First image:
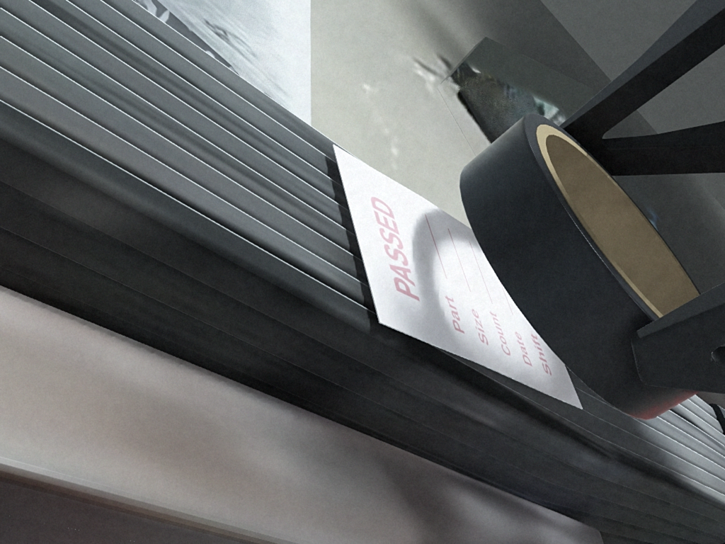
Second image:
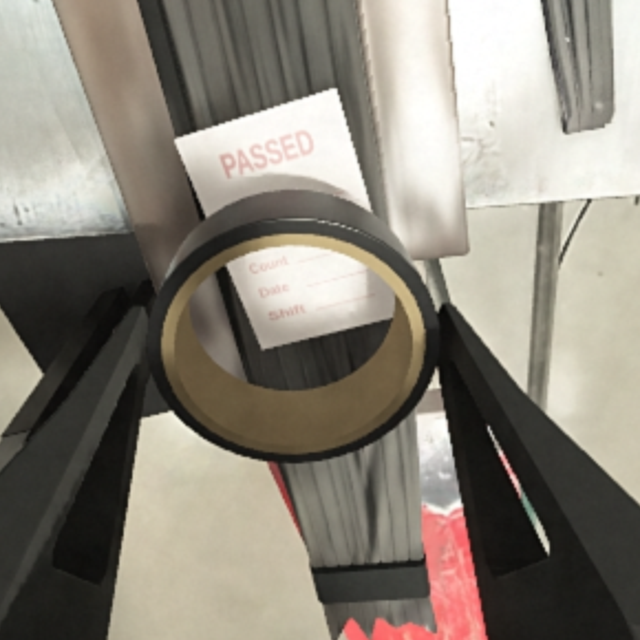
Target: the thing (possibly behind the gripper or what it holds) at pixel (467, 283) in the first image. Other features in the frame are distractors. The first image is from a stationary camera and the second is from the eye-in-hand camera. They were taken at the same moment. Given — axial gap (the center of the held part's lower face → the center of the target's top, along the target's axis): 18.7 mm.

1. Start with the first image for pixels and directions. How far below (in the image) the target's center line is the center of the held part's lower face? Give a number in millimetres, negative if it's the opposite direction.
14.2

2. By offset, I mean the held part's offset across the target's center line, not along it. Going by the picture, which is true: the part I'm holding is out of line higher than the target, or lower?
lower

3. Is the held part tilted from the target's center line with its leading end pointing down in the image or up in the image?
Down

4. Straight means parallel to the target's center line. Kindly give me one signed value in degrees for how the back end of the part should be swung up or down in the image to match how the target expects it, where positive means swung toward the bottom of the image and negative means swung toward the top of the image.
+3°

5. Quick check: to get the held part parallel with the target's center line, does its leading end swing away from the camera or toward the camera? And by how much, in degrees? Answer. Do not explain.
Away, 1 degree

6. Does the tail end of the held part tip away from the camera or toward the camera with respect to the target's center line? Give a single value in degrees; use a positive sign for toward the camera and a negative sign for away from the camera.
-1

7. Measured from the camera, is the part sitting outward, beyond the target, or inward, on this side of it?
Outward

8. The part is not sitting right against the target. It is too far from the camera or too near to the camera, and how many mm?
Too far from the camera, by 10.6 mm.
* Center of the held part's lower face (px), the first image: [562, 284]
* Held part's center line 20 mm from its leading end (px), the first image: [623, 241]
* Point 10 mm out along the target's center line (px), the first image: [496, 264]
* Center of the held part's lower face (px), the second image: [292, 308]
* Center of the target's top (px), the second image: [295, 233]
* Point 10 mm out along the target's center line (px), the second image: [294, 247]
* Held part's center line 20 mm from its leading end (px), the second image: [293, 347]
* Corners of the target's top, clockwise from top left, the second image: [172, 139], [337, 87], [403, 317], [261, 351]
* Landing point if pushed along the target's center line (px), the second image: [293, 277]
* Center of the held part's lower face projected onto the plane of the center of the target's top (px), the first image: [507, 318]

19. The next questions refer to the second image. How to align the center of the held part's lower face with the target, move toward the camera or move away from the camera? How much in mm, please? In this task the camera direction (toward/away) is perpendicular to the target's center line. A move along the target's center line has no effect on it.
Toward, 17.7 mm

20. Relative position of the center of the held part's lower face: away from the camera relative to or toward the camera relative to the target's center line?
Away
